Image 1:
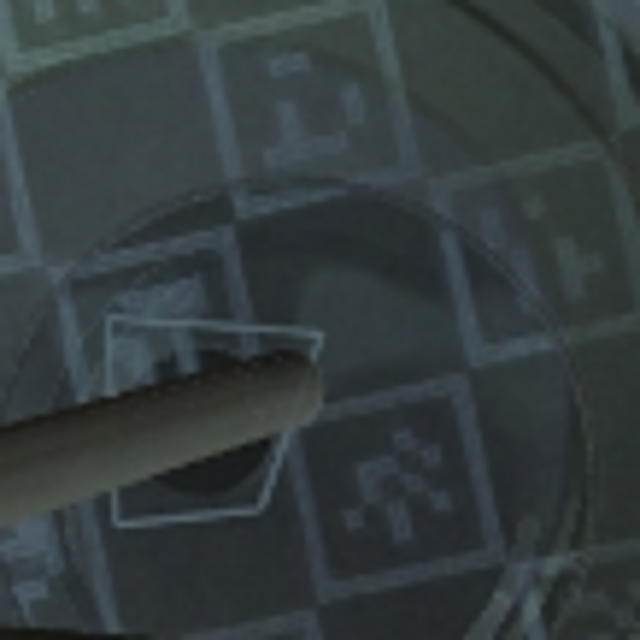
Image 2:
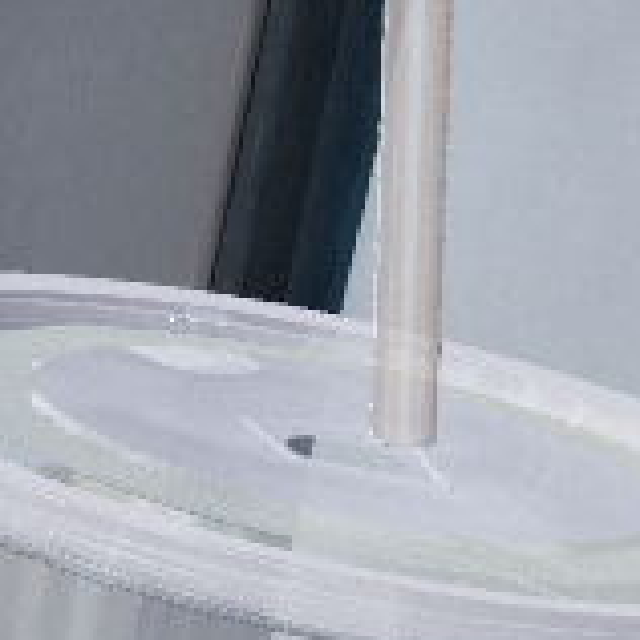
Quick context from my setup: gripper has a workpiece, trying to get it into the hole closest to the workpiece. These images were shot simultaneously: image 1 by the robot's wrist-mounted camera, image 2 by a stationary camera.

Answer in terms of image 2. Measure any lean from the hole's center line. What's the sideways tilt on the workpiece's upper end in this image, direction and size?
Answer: Left, 10°
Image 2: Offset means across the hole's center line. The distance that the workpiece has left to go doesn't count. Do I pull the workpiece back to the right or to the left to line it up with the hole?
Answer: left
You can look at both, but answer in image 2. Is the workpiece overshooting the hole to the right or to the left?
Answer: right
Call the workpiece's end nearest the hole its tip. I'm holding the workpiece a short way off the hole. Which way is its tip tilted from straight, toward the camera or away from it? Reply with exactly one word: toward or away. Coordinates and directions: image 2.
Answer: toward
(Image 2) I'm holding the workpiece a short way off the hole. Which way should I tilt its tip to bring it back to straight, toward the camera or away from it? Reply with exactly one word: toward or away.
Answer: away
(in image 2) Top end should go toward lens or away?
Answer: toward
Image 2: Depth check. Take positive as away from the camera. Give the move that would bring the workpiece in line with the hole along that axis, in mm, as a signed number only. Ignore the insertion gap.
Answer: +6
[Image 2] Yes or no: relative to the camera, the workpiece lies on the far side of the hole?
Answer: No
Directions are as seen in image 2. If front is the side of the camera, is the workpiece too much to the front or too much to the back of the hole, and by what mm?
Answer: Too much to the front, 6 mm.
